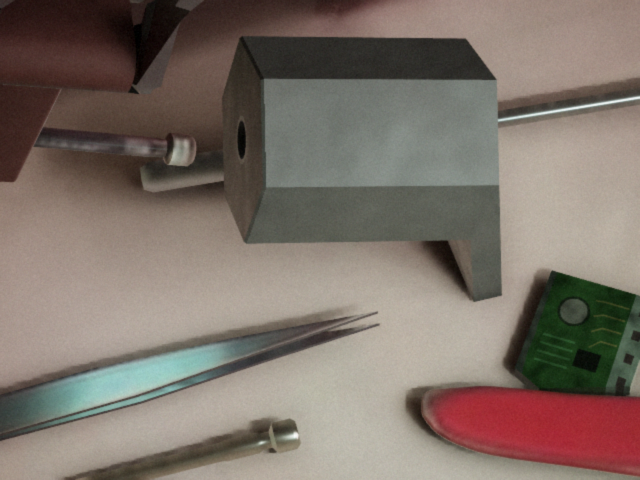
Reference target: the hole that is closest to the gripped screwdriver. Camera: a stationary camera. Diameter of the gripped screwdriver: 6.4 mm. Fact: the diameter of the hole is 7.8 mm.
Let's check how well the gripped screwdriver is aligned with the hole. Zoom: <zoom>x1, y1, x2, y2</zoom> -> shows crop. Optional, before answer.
<zoom>20, 0, 270, 250</zoom>
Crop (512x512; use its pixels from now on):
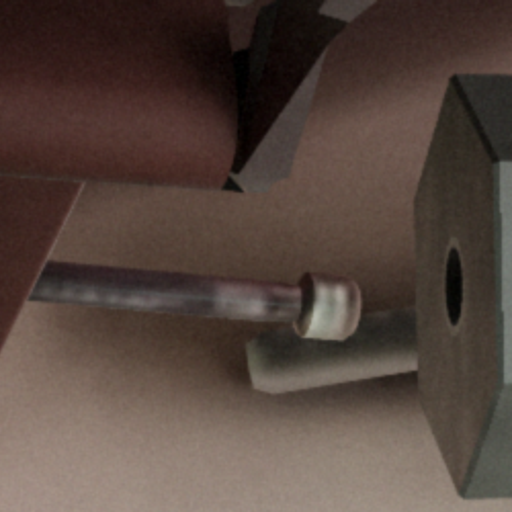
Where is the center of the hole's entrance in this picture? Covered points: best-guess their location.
x=453, y=286
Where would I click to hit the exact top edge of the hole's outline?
x=453, y=246
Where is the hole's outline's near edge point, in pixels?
x=462, y=286
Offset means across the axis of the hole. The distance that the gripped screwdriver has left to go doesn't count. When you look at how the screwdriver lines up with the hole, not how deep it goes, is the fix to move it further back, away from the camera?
Yes
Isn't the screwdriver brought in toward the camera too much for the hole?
Yes
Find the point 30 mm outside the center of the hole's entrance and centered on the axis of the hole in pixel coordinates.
x=150, y=287
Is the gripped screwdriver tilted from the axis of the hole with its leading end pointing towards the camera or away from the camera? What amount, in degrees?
8° away
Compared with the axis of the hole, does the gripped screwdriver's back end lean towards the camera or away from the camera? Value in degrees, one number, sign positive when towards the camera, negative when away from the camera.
8
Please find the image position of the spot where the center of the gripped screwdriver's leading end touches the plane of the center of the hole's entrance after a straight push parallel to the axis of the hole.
x=457, y=308
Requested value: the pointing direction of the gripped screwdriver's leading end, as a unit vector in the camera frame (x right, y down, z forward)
[0.92, 0.07, 0.39]
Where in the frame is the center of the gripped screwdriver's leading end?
x=352, y=308
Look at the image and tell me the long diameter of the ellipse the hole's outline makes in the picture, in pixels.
79
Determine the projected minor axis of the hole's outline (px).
17
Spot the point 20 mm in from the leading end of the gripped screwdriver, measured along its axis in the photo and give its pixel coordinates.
x=154, y=291
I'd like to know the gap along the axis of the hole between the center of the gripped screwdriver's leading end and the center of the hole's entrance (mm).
10.5
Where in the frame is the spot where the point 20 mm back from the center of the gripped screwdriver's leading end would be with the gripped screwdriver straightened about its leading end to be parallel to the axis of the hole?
x=147, y=309
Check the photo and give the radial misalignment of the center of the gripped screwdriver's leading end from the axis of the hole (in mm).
2.6
